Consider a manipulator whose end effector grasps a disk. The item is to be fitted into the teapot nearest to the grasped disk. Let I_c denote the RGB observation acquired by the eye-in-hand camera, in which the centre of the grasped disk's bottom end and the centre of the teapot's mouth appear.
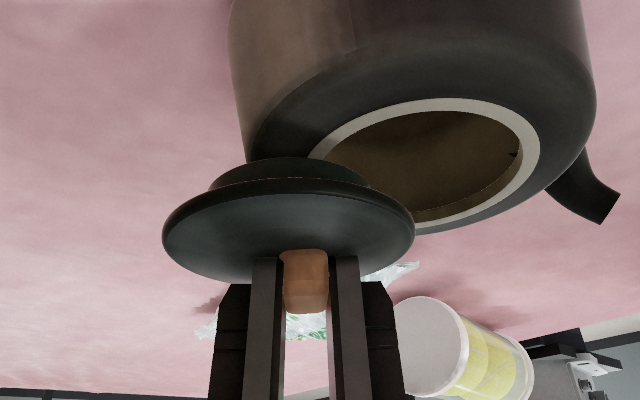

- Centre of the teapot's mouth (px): [416, 178]
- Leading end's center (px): [290, 201]
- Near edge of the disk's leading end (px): [274, 157]
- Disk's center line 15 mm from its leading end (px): [291, 256]
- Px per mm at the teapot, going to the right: 4.0
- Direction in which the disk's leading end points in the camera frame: [-0.05, -0.88, 0.47]
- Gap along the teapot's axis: 2.3 mm
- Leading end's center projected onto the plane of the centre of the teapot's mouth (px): [289, 194]
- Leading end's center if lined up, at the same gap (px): [417, 186]

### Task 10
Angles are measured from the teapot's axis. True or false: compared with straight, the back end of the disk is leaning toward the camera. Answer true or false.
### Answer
false

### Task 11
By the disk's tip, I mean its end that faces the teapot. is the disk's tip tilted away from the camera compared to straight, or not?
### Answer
no

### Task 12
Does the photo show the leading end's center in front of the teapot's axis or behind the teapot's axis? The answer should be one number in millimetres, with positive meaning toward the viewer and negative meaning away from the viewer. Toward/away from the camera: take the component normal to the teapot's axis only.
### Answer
-1.8
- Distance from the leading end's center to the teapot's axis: 32.2 mm
